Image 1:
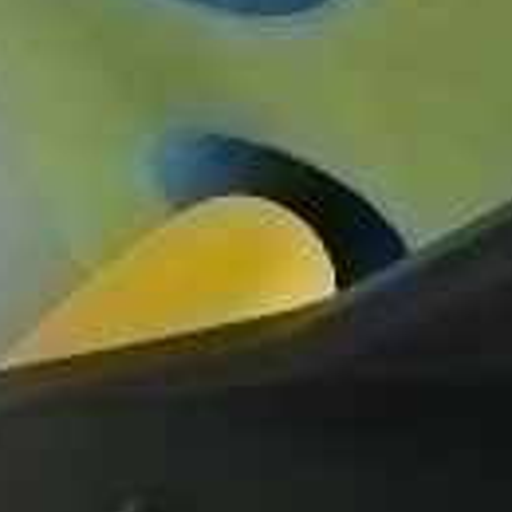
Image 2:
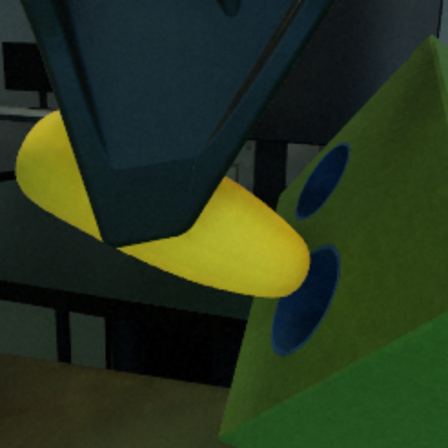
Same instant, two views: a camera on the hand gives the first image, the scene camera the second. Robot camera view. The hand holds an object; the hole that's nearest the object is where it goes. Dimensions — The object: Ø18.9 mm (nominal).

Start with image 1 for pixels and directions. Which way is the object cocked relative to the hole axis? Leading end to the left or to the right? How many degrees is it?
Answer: Right, 7.0°

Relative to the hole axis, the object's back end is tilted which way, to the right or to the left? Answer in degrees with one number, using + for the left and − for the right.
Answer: 7.0

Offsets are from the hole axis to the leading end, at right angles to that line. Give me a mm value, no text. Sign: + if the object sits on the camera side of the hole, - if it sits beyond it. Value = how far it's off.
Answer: 3.5

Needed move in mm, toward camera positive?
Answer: -3.5 mm

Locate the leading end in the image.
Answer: (288,224)

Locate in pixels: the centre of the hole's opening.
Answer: (283,224)

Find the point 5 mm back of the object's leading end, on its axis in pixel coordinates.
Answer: (248,278)

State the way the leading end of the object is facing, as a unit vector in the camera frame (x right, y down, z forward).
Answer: [0.56, -0.63, 0.54]

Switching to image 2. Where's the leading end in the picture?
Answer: (304,275)

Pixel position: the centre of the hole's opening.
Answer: (303,297)

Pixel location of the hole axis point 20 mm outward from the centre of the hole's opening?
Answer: (205,245)

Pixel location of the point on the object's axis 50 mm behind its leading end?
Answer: (31,142)

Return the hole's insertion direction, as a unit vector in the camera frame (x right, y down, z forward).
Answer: [0.81, 0.50, 0.30]

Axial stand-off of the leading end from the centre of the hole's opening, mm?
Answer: 1.5 mm

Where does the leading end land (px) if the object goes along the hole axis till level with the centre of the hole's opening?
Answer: (311,279)

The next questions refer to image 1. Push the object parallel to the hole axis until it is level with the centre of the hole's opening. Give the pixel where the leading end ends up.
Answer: (297,206)
